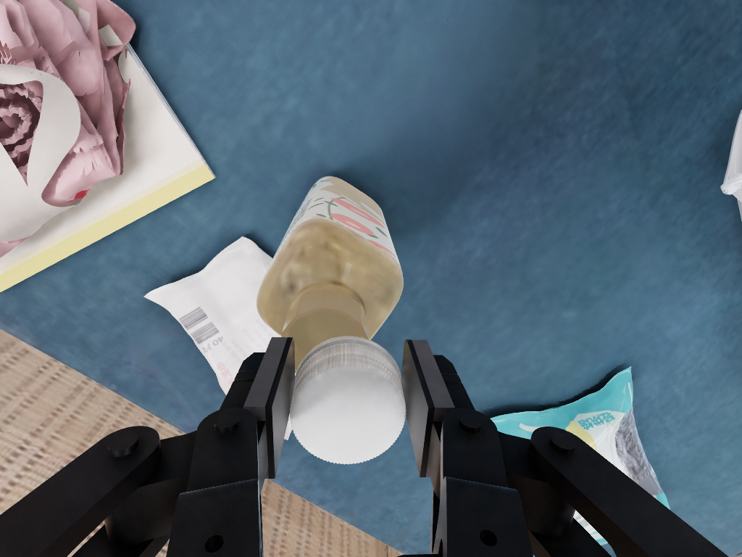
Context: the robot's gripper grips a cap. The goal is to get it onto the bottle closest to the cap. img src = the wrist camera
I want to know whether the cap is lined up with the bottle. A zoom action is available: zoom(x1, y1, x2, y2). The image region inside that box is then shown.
zoom(210, 250, 470, 510)
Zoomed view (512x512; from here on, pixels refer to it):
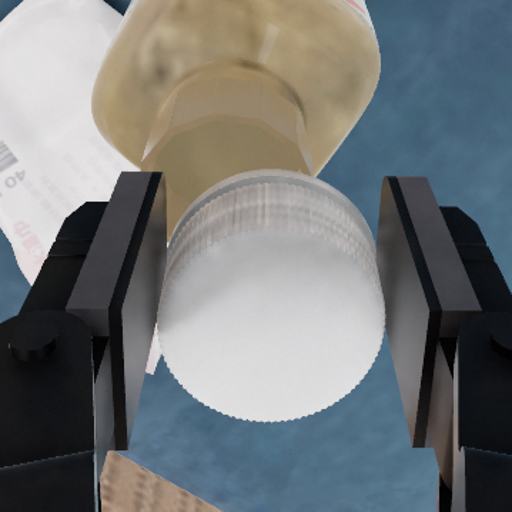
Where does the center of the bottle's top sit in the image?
(225, 191)
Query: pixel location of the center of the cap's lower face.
(271, 265)
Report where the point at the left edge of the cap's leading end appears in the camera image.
(165, 263)
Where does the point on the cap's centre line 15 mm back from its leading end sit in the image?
(272, 315)
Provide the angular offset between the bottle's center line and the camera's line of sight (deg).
34°
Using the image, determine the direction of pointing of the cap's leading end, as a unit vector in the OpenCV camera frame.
[-0.06, -0.27, 0.96]
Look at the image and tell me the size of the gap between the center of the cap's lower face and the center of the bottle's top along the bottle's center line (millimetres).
7.5 mm
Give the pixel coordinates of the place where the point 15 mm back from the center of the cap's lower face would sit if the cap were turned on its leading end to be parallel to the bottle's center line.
(271, 325)
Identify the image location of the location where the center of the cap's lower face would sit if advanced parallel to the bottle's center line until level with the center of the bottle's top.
(271, 239)
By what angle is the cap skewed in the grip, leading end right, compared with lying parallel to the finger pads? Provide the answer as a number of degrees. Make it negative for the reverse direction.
0
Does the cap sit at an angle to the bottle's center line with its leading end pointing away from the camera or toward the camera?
Away
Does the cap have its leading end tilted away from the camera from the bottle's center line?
Yes
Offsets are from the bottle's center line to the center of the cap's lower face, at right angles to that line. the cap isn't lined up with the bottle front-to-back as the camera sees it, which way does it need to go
forward, toward the camera
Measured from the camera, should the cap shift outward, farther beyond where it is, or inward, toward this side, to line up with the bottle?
Inward
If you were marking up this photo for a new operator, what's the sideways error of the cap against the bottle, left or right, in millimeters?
Right, 8.9 mm
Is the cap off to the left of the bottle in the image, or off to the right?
It's off to the right.
